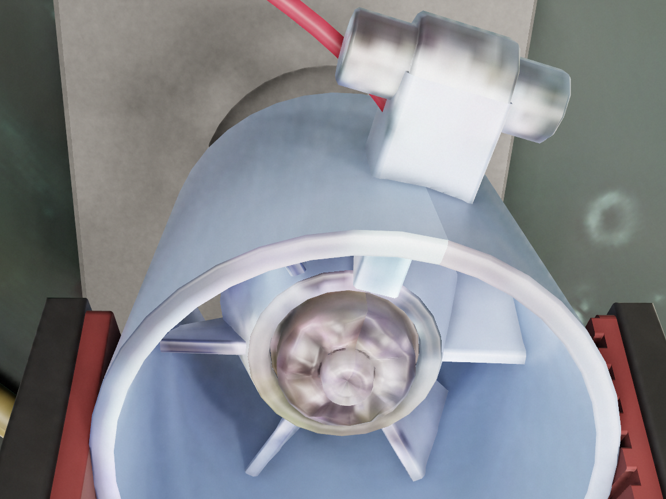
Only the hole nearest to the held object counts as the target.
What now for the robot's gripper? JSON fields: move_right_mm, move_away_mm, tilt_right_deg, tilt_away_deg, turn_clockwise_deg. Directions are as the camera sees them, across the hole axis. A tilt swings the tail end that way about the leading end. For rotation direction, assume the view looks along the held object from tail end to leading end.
{"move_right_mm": -0.1, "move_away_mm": 10.9, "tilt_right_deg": 0, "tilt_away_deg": 1, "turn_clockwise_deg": 0}
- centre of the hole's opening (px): (329, 194)
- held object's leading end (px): (335, 256)
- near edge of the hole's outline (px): (317, 65)
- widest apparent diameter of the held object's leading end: 332 px
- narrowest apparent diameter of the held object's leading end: 300 px
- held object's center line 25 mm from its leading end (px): (342, 332)
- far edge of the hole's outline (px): (339, 305)
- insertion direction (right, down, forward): [-0.03, -0.47, 0.88]
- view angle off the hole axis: 22 degrees
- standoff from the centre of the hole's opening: 54.7 mm
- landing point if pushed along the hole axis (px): (326, 150)
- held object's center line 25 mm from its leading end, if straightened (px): (342, 335)
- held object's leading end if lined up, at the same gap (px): (340, 312)
